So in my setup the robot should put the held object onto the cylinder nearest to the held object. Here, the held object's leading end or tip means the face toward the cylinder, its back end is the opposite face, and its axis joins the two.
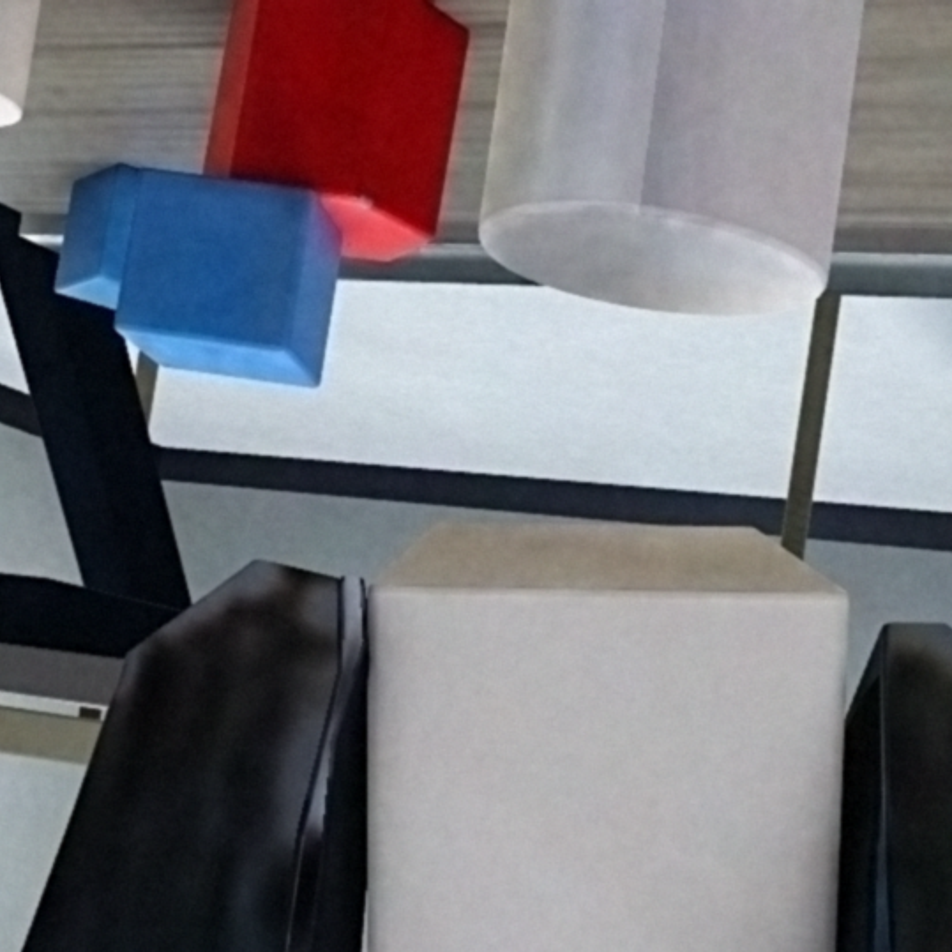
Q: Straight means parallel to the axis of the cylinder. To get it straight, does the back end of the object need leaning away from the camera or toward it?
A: Toward the camera
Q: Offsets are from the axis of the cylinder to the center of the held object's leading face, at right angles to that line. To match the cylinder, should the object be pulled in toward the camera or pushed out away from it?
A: Pushed out
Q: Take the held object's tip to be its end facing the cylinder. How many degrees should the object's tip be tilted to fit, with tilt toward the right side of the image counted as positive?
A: 7°
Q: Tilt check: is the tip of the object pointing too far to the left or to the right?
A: left
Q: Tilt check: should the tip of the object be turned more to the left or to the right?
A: right
